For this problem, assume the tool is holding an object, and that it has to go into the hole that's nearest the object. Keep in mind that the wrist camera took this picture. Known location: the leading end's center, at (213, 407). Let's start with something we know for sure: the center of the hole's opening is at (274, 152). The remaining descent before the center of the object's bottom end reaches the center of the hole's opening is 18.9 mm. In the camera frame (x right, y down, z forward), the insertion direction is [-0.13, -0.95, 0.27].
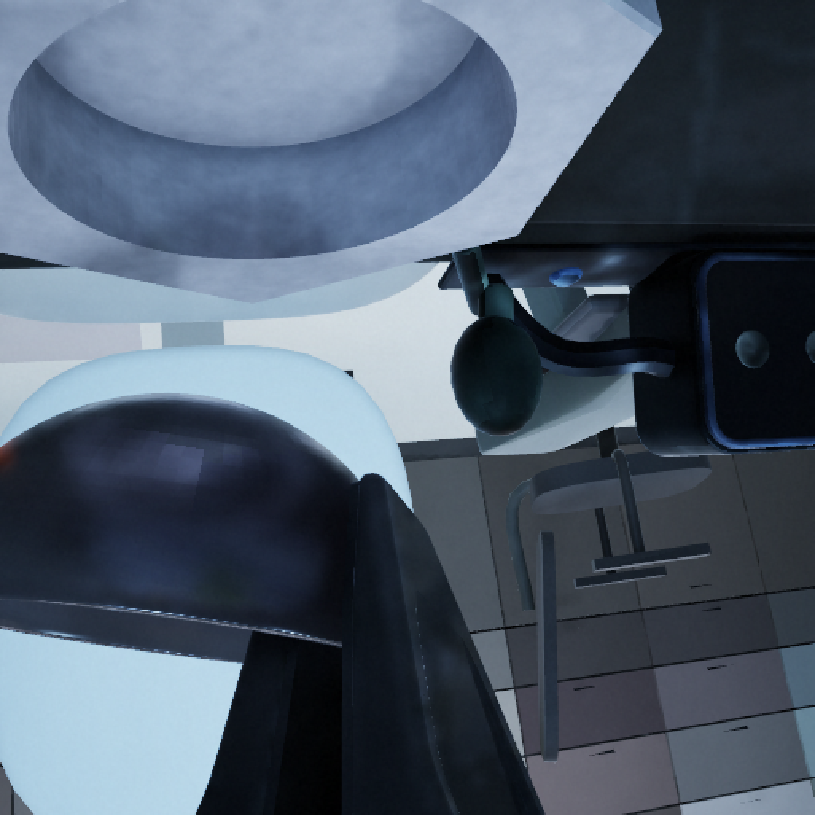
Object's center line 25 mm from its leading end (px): (169, 627)
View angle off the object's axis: 72°
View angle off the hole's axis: 58°
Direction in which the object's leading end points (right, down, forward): [0.11, -0.93, 0.35]
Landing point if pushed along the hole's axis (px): (201, 258)
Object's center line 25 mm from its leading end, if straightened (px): (230, 627)
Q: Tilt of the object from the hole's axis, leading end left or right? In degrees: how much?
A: Right, 14°
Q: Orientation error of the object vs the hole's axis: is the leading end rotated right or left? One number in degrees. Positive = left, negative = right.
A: -14
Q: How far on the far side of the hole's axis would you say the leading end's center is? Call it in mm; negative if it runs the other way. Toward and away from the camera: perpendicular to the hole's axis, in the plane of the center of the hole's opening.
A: 22.4
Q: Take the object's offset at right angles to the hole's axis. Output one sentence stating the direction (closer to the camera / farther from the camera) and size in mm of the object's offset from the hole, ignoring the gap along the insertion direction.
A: The object is 22.4 mm farther from the camera.
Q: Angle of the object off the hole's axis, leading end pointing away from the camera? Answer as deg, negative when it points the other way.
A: 2
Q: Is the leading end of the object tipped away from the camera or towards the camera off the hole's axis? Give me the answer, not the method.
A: Away
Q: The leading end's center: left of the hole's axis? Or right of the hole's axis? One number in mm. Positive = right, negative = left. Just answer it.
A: -8.8
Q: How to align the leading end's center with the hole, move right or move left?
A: Right
